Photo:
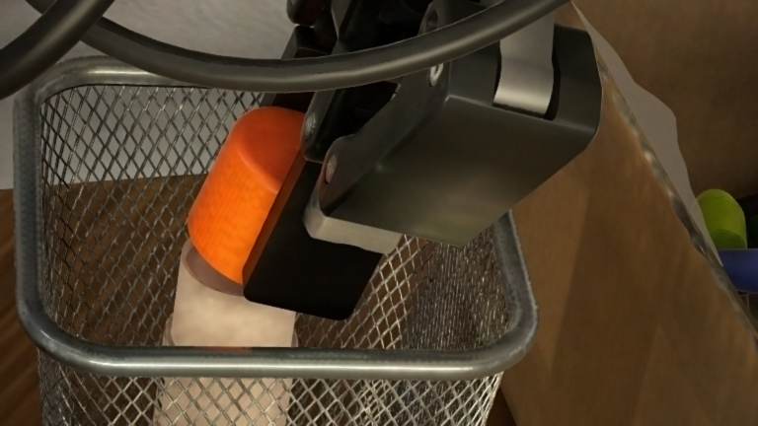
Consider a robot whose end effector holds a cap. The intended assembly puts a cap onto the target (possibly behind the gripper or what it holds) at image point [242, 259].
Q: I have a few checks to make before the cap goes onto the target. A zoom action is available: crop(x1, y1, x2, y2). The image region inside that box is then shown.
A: crop(150, 80, 410, 340)
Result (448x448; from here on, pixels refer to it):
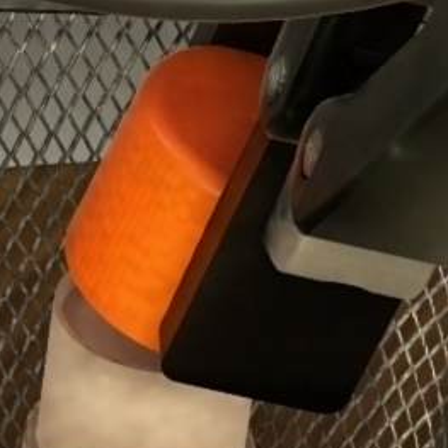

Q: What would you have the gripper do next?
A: Tilt the cap's back end 15° to the left and 4° away from the viewer, pivoting on its bottom. Move the cap 1.9 mm to the left and 1.3 mm away from the viewer. Then slide it straight on.
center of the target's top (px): (158, 309)
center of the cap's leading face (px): (179, 279)
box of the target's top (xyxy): [53, 247, 261, 372]
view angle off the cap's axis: 52°
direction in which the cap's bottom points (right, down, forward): [-0.39, 0.71, 0.59]
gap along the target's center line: 5.4 mm
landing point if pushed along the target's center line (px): (174, 317)
